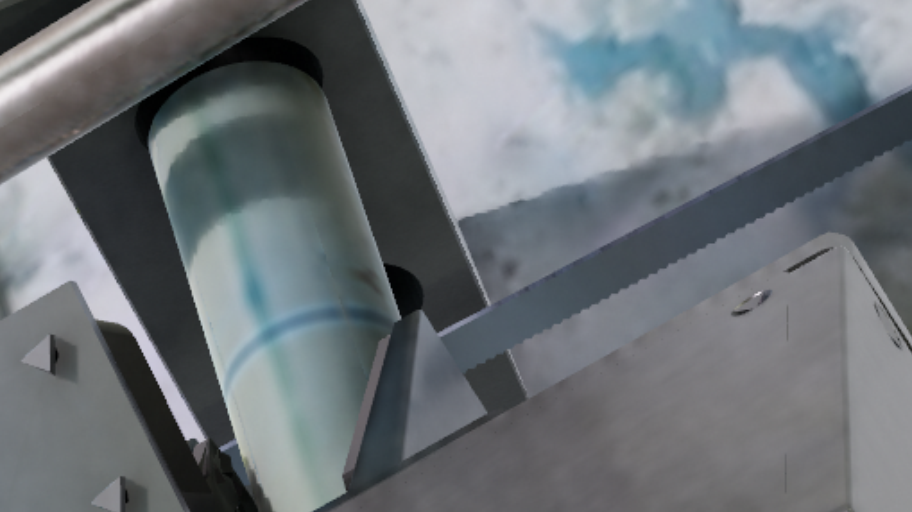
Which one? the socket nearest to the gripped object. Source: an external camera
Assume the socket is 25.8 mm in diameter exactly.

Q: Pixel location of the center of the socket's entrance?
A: (229, 101)

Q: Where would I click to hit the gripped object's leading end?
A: (237, 124)

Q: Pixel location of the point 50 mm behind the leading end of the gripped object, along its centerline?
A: (329, 408)

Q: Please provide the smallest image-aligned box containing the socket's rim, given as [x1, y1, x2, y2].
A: [135, 36, 322, 163]

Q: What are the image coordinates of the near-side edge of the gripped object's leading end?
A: (215, 65)

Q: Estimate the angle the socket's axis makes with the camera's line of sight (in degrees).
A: 55 degrees

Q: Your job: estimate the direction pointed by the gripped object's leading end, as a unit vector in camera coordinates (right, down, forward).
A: [-0.23, -0.73, 0.65]

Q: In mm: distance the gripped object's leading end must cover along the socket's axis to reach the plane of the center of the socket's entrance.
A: 4 mm

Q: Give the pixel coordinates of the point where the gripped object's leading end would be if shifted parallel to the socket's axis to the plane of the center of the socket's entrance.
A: (228, 102)

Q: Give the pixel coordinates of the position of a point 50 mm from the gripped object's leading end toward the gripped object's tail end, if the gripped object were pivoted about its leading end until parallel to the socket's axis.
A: (354, 430)

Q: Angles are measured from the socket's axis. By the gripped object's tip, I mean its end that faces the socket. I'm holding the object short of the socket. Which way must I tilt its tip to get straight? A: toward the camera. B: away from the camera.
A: A

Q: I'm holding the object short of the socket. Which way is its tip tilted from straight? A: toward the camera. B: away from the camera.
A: B

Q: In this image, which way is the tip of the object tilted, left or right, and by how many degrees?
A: Right, 2 degrees

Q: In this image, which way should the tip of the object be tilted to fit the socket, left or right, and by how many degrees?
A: Left, 2 degrees
